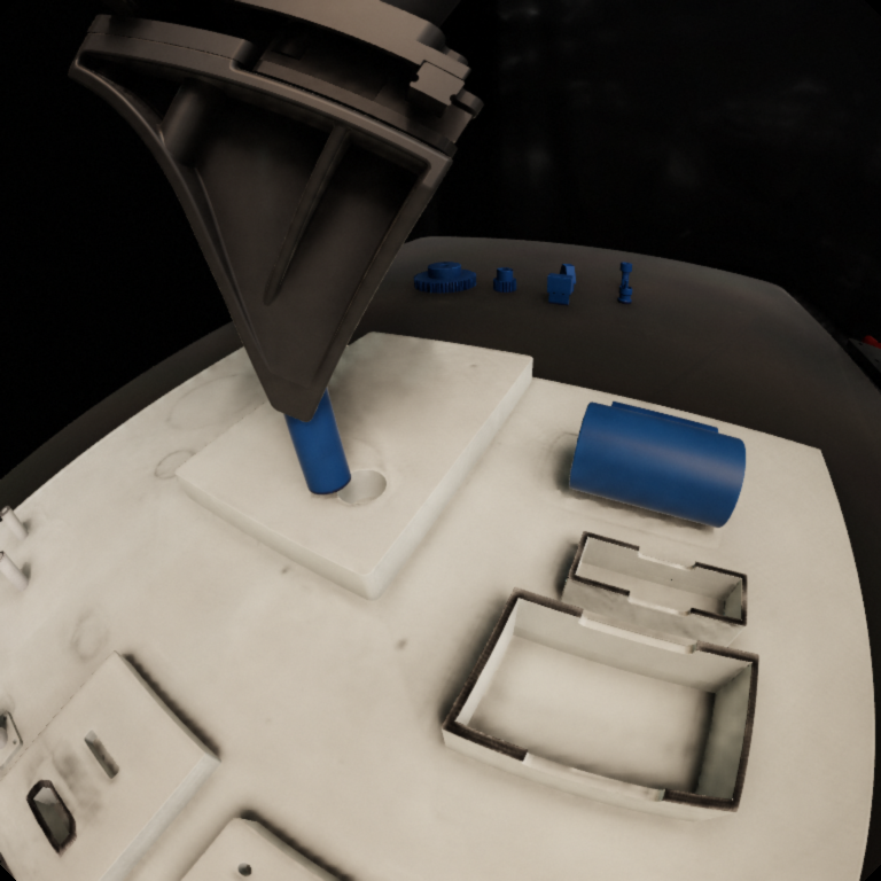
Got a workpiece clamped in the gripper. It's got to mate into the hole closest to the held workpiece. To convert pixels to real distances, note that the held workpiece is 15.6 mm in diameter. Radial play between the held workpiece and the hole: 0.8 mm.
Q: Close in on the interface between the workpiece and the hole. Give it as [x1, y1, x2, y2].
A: [270, 400, 440, 570]
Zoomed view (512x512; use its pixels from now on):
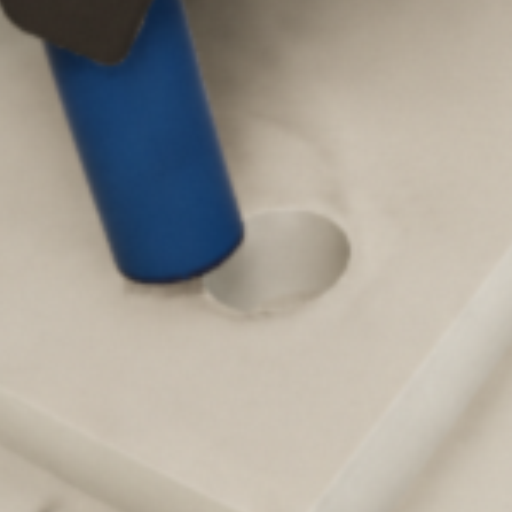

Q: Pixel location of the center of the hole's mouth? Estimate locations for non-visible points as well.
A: (274, 257)

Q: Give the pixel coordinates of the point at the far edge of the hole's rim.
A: (260, 212)

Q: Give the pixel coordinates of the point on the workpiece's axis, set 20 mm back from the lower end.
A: (132, 92)

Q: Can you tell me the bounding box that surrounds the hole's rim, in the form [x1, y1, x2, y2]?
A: [201, 208, 349, 311]

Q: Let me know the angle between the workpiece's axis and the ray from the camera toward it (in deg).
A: 59 deg

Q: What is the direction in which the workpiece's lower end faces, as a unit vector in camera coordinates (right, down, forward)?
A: [0.13, 0.87, 0.48]

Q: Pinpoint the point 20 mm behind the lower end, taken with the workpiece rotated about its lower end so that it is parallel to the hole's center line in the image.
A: (139, 104)

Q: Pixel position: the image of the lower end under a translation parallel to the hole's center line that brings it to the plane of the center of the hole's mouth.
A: (185, 263)

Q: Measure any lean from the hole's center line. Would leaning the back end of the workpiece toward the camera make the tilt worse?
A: No

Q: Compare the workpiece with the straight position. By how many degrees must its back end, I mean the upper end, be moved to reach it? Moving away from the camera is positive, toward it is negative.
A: -9°

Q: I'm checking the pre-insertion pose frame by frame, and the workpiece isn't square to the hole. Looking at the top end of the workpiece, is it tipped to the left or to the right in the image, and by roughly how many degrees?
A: To the left, about 2°

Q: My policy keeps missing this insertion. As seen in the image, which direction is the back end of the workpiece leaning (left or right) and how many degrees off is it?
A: Left, 2 degrees

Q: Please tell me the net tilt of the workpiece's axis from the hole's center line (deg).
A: 9 deg
